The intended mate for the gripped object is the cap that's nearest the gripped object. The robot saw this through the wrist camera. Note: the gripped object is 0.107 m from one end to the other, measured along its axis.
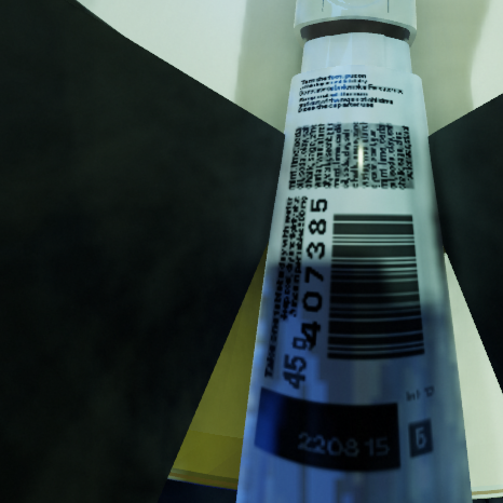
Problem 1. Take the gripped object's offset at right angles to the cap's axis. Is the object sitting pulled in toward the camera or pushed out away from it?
Pushed out away from the camera, 3.5 mm.
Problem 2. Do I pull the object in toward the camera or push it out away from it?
Pull it in toward the camera, 3.5 mm.
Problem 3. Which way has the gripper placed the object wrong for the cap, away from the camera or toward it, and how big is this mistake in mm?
Away from the camera, 3.5 mm.
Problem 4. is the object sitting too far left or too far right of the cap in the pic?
too far right
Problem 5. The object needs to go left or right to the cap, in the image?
Left
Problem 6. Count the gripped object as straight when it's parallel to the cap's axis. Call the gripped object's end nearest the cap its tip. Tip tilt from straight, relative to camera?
10.5° away from the camera.
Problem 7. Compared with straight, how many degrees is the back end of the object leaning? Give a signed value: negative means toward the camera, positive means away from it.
-10.5°
